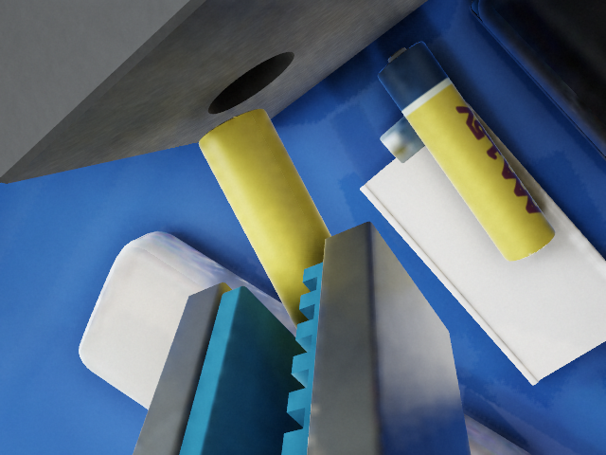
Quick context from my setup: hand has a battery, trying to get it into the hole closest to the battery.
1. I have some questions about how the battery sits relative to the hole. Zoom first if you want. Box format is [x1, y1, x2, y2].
[70, 0, 430, 360]
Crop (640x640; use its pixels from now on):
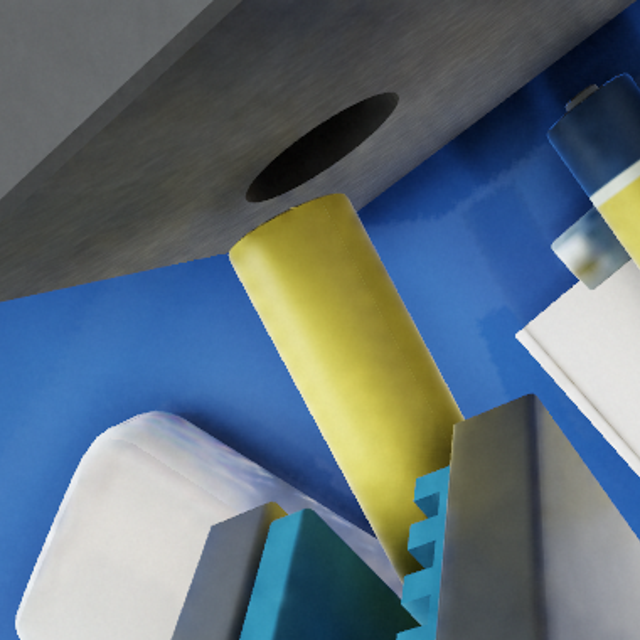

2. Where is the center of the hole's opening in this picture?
(322, 149)

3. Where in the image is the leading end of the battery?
(285, 222)

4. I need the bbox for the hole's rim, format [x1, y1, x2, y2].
[245, 91, 398, 202]

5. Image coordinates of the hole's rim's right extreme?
(399, 97)

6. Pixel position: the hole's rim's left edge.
(246, 201)

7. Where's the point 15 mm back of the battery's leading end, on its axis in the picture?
(377, 395)

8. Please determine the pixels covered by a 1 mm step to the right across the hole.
12.4

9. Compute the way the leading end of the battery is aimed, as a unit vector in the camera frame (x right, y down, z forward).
[-0.47, -0.88, -0.04]

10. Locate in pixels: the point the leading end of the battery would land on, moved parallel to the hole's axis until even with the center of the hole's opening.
(256, 179)

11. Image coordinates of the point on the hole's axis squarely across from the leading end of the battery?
(350, 190)

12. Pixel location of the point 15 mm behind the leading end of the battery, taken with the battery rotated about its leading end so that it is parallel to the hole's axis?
(394, 385)

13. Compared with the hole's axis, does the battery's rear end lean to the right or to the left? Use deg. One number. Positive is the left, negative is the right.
6

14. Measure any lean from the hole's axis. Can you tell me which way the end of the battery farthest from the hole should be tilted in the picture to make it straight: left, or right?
Right

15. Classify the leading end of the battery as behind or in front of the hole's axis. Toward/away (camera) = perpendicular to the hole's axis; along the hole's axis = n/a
In front

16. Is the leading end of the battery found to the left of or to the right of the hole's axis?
Left

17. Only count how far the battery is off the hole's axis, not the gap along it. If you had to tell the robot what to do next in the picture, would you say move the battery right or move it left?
I'd say move it right.
